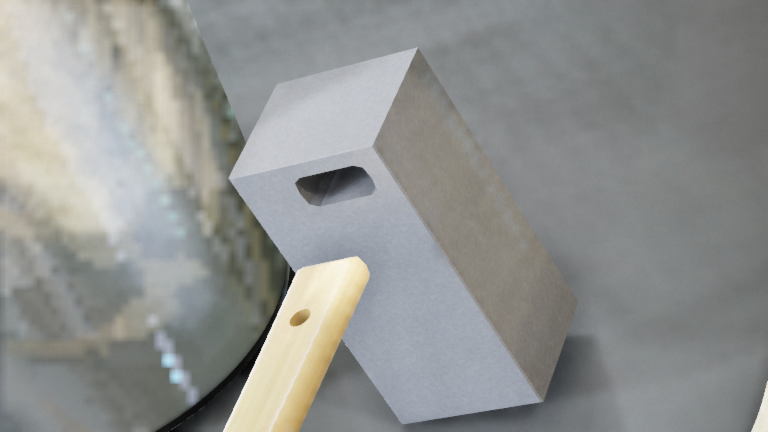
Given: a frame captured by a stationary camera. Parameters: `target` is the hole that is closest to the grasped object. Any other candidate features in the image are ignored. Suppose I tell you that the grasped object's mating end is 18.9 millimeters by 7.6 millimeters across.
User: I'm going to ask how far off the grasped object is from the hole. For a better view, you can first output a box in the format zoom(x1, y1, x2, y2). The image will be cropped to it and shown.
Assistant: zoom(170, 52, 550, 432)
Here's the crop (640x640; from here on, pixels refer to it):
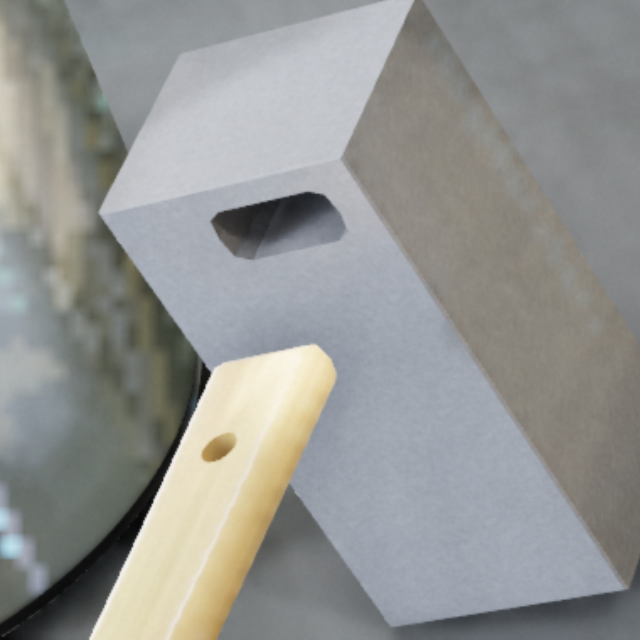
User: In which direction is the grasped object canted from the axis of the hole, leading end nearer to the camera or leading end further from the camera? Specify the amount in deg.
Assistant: 0 degrees
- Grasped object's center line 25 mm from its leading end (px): (220, 490)
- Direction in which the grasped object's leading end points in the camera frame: [0.31, -0.67, 0.68]
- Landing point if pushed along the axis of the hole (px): (309, 297)
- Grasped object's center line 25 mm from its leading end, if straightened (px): (221, 491)
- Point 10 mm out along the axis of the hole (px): (256, 274)
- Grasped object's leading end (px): (279, 365)
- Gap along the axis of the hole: 14.0 mm
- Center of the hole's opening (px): (279, 226)
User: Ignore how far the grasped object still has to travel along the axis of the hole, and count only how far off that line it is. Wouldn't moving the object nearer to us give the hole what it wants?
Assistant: Yes
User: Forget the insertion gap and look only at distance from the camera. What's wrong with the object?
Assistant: Too far from the camera.
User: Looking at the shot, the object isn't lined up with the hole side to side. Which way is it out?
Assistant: Right
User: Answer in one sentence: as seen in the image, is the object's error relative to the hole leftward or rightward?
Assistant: Its error is rightward.
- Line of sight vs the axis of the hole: 47 degrees
